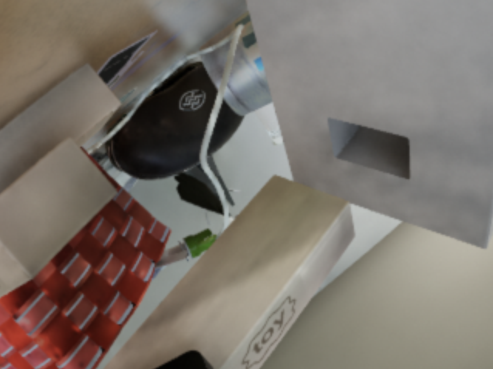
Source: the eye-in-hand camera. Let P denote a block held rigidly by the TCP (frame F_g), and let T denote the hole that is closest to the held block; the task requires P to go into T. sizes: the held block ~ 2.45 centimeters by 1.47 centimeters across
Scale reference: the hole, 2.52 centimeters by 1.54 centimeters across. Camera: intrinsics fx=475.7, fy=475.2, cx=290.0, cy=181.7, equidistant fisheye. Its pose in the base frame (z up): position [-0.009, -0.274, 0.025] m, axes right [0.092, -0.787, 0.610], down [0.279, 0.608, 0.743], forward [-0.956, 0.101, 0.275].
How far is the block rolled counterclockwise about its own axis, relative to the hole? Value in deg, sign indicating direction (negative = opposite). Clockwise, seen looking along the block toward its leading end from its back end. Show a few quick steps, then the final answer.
Across its leading end, its midline runs from (279,191) to (353,219)
Matched to the hole, that would run from (279,191) to (353,219)
So it's rolled about 0°
So: 0
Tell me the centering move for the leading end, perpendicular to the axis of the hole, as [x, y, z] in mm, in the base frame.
[7.2, -5.8, -1.6]
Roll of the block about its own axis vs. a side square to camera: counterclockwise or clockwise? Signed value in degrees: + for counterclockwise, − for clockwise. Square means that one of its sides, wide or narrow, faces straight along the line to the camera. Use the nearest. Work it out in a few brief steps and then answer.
Across its leading end, its midline runs from (279,191) to (353,219)
Square to the camera, that would run from (279,176) to (350,232)
So it's rolled about 32° counterclockwise
So: +32
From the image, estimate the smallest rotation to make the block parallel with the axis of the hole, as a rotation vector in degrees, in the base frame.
[0, 0, -2]
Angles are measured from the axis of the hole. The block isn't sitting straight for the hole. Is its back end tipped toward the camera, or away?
Away
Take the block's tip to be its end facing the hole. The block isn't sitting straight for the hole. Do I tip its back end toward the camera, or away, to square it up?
Toward
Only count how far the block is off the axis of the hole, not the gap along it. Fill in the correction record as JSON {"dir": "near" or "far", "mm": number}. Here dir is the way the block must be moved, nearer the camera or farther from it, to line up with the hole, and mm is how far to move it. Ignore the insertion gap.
{"dir": "near", "mm": 9.0}
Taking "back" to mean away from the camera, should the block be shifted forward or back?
forward
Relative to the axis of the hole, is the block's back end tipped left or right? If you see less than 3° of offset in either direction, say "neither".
neither
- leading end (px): (315,204)
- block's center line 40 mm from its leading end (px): (224,318)
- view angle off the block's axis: 60°
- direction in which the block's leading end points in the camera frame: [0.56, -0.66, 0.50]
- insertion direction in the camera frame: [0.55, -0.65, 0.52]
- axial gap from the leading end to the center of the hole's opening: 19.9 mm
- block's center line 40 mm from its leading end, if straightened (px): (225,317)
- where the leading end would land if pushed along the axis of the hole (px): (350,159)
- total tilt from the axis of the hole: 2°
